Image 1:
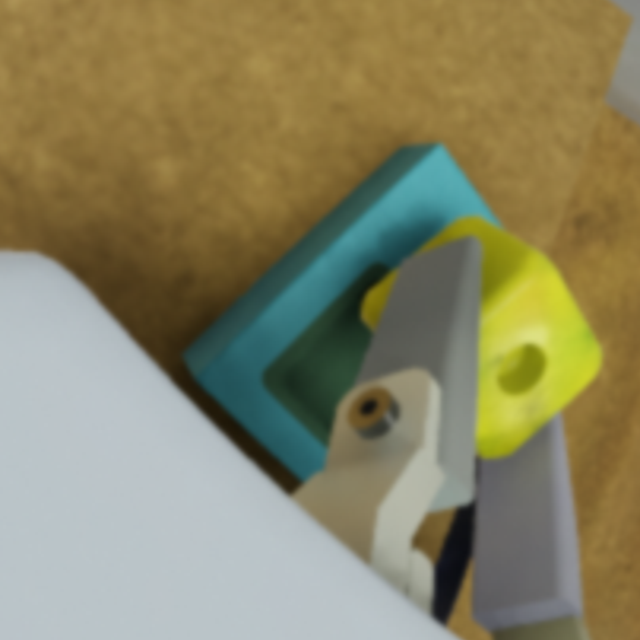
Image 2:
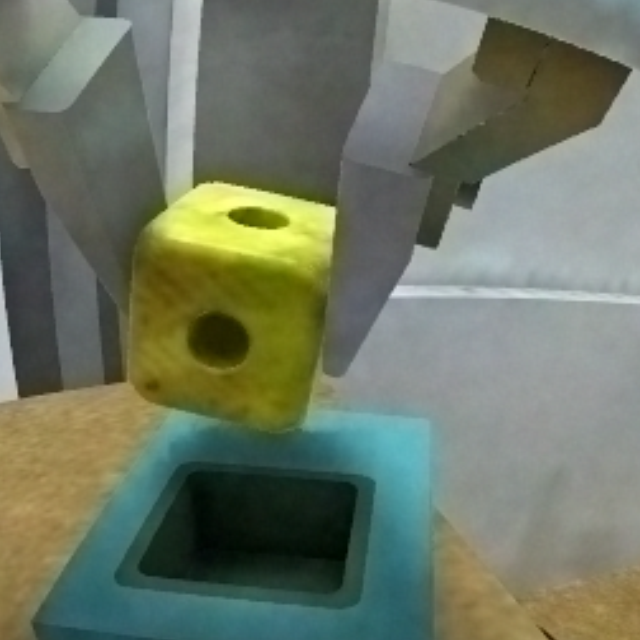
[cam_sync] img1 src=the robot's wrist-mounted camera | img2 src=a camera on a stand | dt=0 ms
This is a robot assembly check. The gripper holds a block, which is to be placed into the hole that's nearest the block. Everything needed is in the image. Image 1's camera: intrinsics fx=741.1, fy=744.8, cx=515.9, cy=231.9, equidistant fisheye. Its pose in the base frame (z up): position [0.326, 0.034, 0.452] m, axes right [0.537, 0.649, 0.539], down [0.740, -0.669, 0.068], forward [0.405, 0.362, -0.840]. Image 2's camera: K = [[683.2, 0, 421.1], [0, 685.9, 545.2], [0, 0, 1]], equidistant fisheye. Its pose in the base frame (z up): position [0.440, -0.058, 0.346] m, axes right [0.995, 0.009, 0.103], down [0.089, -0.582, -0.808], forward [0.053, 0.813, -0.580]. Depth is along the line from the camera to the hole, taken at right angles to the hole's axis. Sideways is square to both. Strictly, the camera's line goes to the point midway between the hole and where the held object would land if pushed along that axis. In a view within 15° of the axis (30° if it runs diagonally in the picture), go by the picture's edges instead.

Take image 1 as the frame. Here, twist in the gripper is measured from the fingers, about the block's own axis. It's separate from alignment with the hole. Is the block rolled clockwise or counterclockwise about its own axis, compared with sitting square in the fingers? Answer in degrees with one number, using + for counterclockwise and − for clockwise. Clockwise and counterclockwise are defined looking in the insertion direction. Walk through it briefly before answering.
Across its leading end, its midline runs from (390, 351) to (499, 259)
Square in the fingers, that would run from (389, 350) to (500, 260)
So it's rolled about 2° counterclockwise
Answer: 2
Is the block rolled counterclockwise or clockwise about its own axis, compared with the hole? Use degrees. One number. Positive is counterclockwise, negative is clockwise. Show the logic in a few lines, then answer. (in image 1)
Across its leading end, its midline runs from (390, 351) to (499, 259)
Matched to the hole, that would run from (391, 352) to (498, 258)
So it's rolled about 1° clockwise
Answer: -1
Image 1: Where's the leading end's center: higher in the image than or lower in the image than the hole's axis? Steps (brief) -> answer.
Leading end at (445, 304), hole at (372, 375)
Gap along the axis ≈ 21.7 mm
Pushed straight in, it lands at (409, 292)
Its miss has a component of 91.2 px up in the image
Scale that way ≈ 3.66 px/mm
Offset = 91.2 / 3.66 = 24.9 mm
Answer: higher
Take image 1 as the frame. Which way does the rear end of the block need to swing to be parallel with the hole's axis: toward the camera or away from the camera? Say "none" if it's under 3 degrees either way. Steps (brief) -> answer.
Leading end at (445, 304)
30 mm back along its center line: (507, 357)
If it were straight, that would be at (509, 326)
The difference has a component of 12.6 px away from the camera
At about 3.86 px/mm, that's 12.6 / 3.86 = 3.3 mm
Its rear end leans asin(3.3 / 30) = 6° that way, so its leading end points toward the camera
Answer: toward
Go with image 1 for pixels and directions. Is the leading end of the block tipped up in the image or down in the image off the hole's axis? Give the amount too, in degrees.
12 degrees up
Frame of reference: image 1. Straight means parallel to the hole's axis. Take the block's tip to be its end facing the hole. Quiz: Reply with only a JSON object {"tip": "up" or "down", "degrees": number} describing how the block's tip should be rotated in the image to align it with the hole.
{"tip": "down", "degrees": 12}
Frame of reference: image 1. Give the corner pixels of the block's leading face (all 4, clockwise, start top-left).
(350, 302), (466, 206), (528, 306), (426, 395)
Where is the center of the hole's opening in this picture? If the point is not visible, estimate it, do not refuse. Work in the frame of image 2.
(255, 524)
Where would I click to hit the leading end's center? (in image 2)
(234, 376)
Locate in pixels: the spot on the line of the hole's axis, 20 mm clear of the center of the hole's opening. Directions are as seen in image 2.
(252, 434)
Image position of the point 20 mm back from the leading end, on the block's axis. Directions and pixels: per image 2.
(246, 293)
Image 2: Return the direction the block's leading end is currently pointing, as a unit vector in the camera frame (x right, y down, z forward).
[-0.27, 0.68, 0.68]
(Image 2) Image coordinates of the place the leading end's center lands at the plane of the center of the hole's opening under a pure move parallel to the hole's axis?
(236, 464)
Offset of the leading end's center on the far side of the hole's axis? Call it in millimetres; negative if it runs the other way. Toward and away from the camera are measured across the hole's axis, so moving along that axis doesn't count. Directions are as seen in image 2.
24.7
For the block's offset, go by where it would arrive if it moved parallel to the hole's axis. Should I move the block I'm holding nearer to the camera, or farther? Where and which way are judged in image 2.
I should move it nearer.
